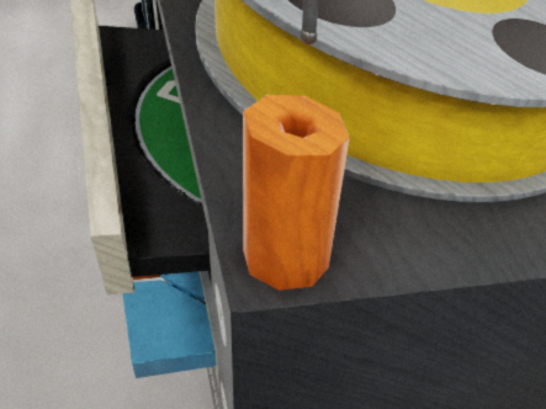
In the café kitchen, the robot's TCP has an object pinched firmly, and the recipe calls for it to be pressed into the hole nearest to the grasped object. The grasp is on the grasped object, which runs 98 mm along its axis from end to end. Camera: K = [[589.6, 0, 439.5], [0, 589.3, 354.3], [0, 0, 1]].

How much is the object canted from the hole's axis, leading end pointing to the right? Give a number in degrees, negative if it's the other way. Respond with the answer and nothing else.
1
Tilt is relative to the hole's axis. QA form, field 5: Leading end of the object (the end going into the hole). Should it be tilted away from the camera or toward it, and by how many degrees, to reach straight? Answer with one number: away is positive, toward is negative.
8°
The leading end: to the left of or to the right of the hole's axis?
right
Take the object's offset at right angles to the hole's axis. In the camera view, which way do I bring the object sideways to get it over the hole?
To the left
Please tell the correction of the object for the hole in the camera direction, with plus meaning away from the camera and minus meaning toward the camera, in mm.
-7.7 mm
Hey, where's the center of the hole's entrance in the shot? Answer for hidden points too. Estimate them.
(297, 123)
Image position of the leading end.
(308, 44)
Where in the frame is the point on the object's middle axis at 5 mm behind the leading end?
(309, 18)
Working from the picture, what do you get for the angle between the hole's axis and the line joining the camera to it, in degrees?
56
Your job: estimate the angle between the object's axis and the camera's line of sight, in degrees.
70
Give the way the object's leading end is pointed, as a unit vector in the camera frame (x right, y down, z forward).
[-0.22, 0.68, 0.70]
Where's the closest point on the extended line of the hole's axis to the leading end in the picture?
(302, 62)
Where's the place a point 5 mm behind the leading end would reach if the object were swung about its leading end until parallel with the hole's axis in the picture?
(310, 20)
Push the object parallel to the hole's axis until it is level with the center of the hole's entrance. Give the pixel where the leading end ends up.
(303, 104)
